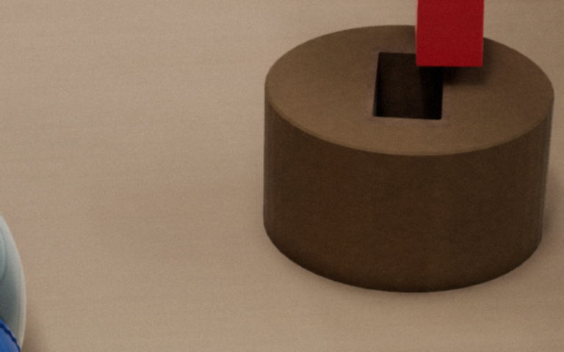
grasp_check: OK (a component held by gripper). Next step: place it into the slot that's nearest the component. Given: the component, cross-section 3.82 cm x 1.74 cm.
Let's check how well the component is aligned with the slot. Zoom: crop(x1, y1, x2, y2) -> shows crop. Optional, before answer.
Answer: crop(250, 0, 520, 270)
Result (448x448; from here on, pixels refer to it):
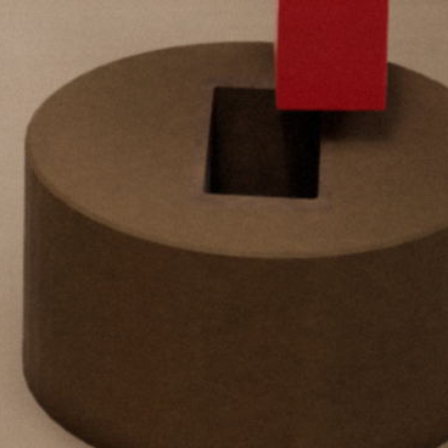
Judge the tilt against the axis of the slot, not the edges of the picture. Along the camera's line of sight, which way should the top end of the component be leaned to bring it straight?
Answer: Toward the camera
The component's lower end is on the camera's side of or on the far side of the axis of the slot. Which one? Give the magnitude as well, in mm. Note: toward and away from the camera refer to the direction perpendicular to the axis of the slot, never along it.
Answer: 17.3 mm to the far side
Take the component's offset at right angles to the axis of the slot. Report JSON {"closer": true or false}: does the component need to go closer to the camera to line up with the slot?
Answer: {"closer": true}
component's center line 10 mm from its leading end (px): [329, 15]
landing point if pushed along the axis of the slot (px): [326, 97]
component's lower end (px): [327, 74]
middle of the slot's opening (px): [264, 141]
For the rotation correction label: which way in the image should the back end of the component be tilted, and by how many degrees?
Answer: Right, 2°
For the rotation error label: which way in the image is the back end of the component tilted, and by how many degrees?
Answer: Left, 2°
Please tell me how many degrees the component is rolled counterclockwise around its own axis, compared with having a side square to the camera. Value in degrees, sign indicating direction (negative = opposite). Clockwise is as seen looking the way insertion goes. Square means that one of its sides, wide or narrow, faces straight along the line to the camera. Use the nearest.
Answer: 2
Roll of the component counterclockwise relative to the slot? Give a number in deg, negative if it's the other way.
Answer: 2
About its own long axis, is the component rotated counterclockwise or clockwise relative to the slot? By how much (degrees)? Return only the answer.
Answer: 2 degrees counterclockwise
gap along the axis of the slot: 4.1 mm
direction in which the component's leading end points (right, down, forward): [0.00, 0.93, 0.36]
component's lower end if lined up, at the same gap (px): [265, 118]
